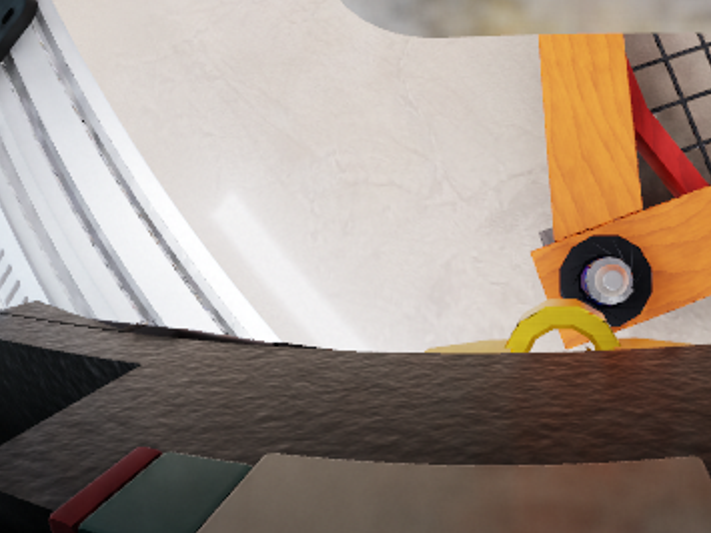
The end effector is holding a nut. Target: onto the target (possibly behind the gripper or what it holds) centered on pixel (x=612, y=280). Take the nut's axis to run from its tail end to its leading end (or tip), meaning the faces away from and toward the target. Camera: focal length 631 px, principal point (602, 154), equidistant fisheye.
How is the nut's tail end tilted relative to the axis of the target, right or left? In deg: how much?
Unclear from this view: probably between 14° left and 57° right. I'd look again from closer, or from another side.
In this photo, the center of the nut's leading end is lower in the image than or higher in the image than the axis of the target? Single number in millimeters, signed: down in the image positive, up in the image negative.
14.9
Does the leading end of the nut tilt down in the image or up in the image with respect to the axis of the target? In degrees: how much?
Unclear from this view: somewhere between 33° up and 37° down. A closer look or another angle would help.
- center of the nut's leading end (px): (562, 351)
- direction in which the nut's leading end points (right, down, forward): [-0.07, 0.13, 0.99]
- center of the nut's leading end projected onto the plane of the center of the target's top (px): (563, 342)
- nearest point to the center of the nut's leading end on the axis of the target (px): (620, 280)
